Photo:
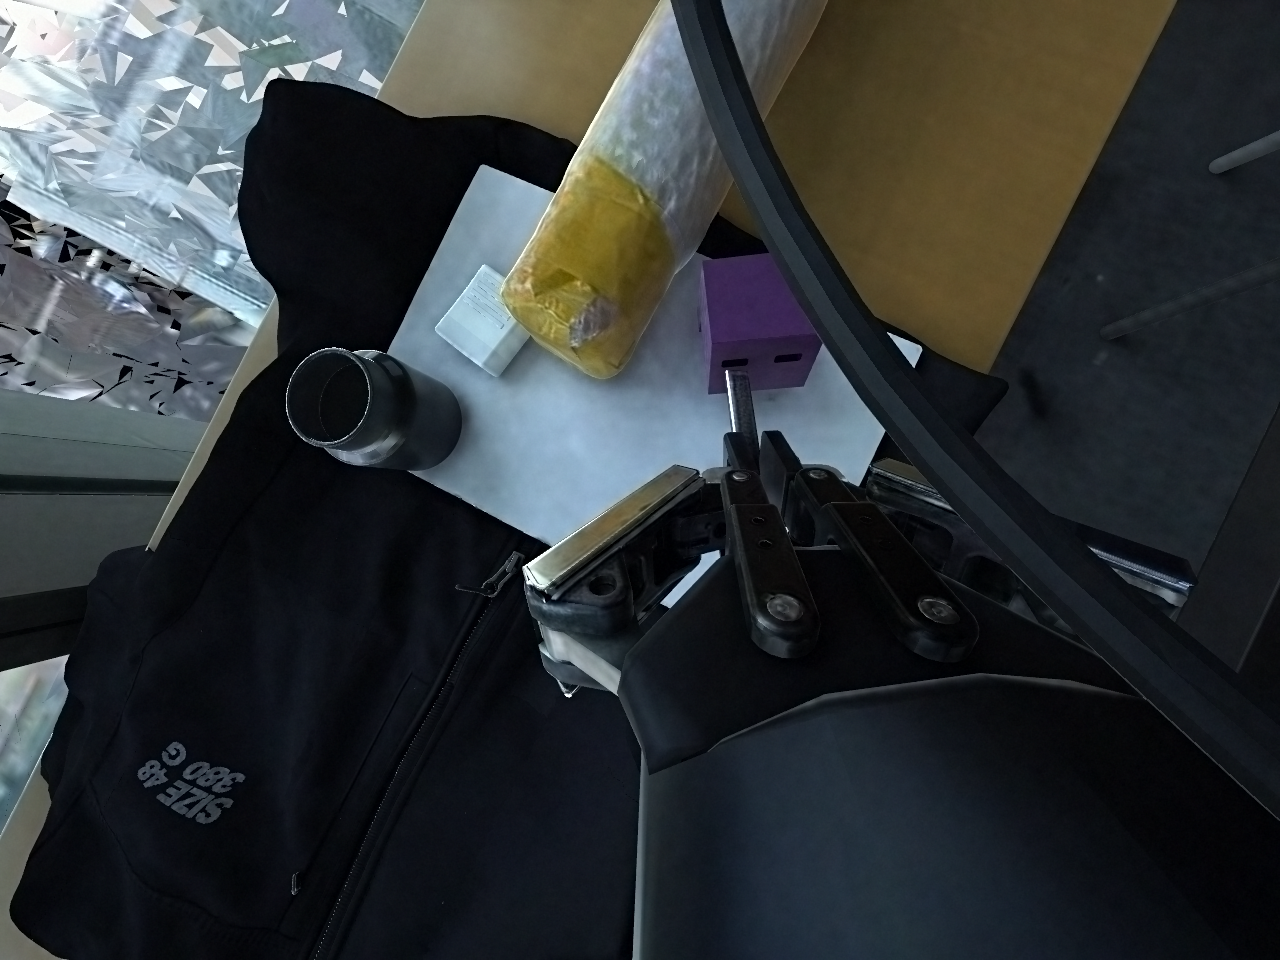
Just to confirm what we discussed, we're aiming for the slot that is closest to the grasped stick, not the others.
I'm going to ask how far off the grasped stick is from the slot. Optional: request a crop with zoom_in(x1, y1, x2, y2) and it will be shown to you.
zoom_in(660, 330, 800, 470)
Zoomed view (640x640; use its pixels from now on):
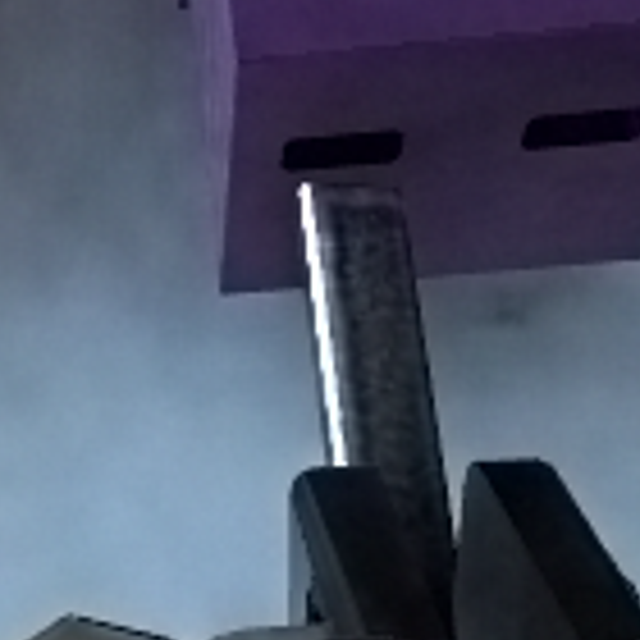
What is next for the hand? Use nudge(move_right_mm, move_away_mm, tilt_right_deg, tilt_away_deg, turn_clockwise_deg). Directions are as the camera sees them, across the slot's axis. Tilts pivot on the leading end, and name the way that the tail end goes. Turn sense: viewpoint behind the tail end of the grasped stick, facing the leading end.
nudge(0.1, 0.1, 0, 1, -13)
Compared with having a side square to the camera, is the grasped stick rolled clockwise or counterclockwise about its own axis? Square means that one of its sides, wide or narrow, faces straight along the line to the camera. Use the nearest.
clockwise
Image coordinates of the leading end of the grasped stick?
(346, 192)
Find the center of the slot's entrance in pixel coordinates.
(342, 151)
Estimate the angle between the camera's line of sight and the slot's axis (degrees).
54
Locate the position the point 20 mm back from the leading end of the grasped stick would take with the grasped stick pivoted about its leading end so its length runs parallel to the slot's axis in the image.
(370, 365)
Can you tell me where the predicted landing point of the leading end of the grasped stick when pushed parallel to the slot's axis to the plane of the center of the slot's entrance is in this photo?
(340, 150)
